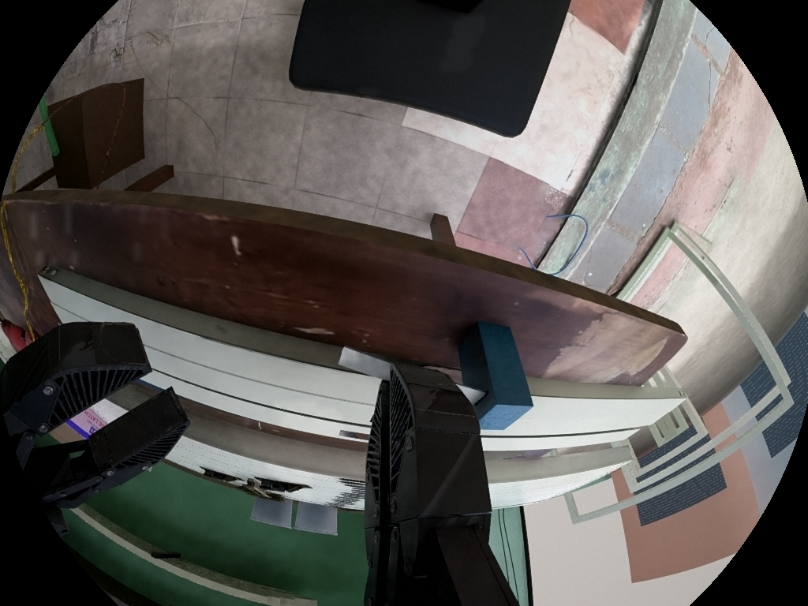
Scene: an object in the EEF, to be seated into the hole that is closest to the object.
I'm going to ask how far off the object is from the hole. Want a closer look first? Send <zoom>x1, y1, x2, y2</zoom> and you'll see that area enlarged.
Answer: <zoom>420, 350, 520, 450</zoom>
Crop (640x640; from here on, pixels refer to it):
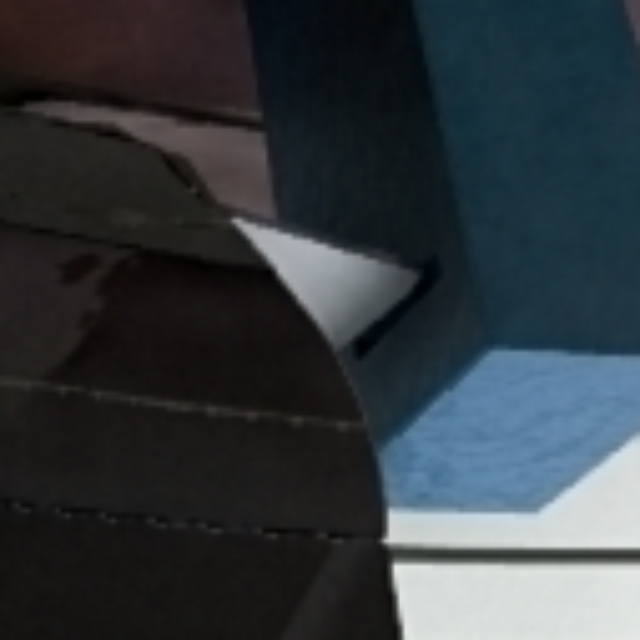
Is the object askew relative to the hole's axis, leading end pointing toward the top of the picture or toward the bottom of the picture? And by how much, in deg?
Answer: 8.9° down
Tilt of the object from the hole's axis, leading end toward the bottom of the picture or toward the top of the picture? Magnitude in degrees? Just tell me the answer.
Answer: 8.9° down
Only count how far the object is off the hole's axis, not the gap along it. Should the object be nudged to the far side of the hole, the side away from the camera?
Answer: Yes
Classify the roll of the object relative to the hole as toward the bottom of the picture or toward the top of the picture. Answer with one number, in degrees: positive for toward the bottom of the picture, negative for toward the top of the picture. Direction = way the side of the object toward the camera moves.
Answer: -2.0
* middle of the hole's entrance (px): (395, 308)
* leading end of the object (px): (380, 312)
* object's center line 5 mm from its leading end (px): (329, 298)
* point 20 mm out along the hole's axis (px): (180, 287)
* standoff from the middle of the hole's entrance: 2 mm
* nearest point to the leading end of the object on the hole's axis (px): (371, 306)
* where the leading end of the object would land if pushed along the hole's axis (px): (404, 314)
